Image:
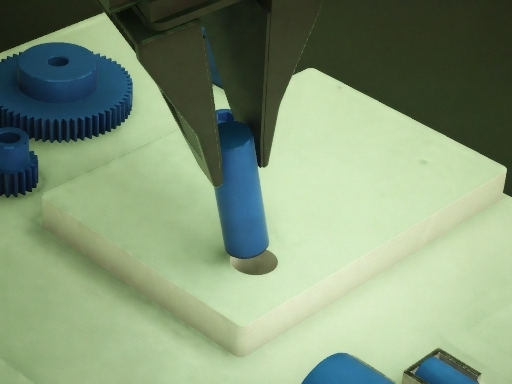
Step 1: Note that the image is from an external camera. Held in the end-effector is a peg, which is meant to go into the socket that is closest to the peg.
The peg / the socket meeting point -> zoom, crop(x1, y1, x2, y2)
crop(120, 50, 350, 280)
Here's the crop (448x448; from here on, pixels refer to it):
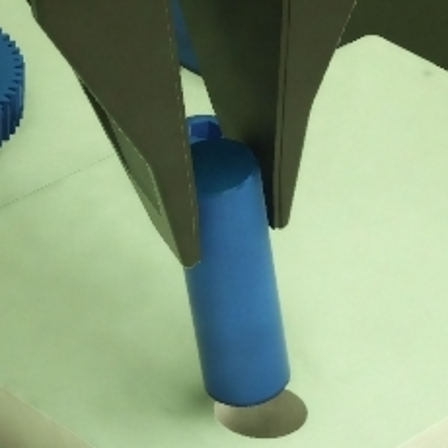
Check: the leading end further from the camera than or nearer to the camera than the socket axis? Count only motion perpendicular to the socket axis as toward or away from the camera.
further
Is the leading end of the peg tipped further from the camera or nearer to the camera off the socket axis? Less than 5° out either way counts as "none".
further
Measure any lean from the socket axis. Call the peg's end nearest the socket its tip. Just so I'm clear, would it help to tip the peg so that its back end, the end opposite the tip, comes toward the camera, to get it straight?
No
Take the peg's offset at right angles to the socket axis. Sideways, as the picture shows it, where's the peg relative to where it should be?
Too far left
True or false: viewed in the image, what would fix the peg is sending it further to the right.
True
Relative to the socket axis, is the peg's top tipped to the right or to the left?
left
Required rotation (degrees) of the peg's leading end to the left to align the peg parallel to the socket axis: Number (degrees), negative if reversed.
10
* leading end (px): [247, 378]
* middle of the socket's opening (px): [260, 410]
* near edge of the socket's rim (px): [258, 437]
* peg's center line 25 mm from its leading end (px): [230, 275]
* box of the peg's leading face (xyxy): [203, 348, 290, 409]
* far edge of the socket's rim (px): [262, 382]
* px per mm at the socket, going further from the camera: 3.3
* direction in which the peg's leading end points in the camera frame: [0.12, 0.75, 0.65]
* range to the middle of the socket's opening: 56.7 cm
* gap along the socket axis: 4.4 mm
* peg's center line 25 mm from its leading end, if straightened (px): [255, 263]
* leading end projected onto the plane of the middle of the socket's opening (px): [245, 398]
